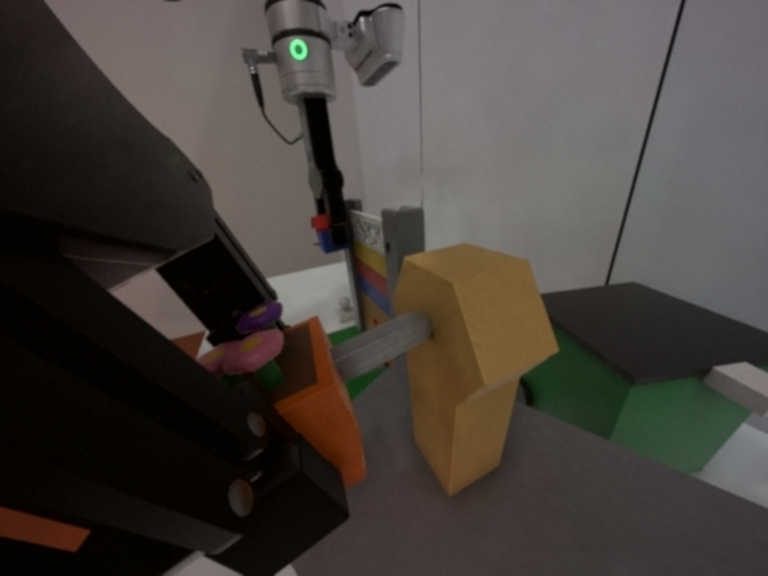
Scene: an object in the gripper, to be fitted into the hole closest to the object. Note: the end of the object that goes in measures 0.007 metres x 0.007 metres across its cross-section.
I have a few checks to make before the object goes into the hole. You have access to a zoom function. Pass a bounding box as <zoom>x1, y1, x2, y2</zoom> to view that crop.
<zoom>320, 240, 460, 380</zoom>
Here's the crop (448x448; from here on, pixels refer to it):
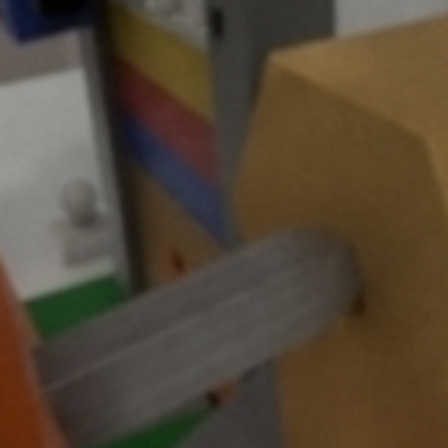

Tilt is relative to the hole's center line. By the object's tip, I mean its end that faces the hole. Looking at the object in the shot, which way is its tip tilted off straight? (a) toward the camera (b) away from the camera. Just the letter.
a

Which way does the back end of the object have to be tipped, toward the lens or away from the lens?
Toward the lens

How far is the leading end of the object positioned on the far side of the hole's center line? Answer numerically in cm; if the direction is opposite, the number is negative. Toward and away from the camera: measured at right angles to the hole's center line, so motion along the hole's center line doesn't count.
-0.81

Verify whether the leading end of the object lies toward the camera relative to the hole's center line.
yes

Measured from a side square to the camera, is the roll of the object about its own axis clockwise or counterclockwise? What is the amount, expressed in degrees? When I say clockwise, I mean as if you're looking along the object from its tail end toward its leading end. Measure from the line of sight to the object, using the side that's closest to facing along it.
33° clockwise

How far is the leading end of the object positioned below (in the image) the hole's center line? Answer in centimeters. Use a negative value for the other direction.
-0.32

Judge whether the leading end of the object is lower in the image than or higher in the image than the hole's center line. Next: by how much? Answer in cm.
0.32 cm higher

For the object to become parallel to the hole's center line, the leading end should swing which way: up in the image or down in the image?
down

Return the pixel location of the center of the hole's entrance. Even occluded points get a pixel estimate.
(340, 297)

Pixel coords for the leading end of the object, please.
(350, 256)

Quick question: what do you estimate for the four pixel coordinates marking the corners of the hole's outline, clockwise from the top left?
(316, 240), (365, 280), (366, 356), (319, 311)

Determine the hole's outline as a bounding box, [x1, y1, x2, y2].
[316, 240, 366, 356]

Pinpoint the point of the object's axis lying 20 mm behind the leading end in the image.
(142, 357)

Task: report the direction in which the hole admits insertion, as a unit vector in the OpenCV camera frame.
[0.91, -0.24, 0.34]

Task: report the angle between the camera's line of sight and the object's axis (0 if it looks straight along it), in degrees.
72

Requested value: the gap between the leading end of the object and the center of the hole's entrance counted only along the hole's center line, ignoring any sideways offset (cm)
0.17

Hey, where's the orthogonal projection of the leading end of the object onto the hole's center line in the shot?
(325, 302)

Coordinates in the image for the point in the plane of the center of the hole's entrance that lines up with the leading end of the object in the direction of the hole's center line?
(366, 250)
